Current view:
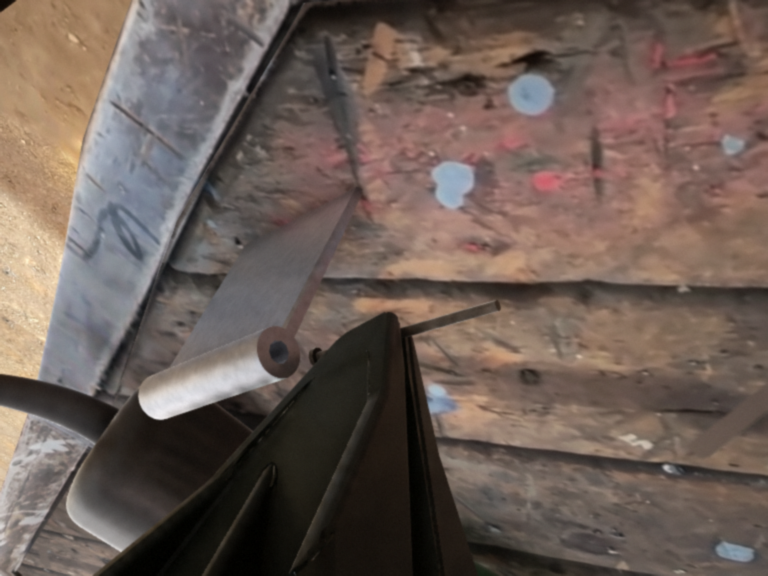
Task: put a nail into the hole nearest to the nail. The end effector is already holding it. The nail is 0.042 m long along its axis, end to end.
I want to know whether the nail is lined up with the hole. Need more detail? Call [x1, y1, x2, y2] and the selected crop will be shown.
[220, 210, 480, 470]
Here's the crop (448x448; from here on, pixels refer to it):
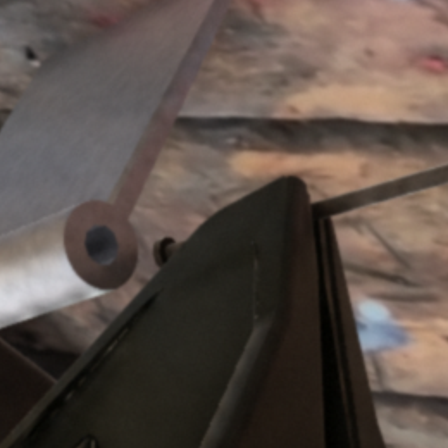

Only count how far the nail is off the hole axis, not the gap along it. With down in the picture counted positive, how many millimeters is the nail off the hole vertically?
3.6 mm

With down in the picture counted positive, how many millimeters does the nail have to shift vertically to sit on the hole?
-3.6 mm

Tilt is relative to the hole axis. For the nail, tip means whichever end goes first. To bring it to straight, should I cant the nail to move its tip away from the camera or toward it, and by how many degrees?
Tip away from the camera, 10°

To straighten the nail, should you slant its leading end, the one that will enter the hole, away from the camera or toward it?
away

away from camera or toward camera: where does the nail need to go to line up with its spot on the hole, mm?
toward camera, 4.9 mm

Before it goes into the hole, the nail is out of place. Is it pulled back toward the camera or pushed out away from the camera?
Pushed out
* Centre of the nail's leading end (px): (163, 255)
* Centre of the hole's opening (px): (101, 244)
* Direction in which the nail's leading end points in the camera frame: [-0.80, 0.26, 0.53]
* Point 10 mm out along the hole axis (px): (155, 224)
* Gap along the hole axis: 4.0 mm
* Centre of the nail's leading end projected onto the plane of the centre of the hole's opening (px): (142, 262)
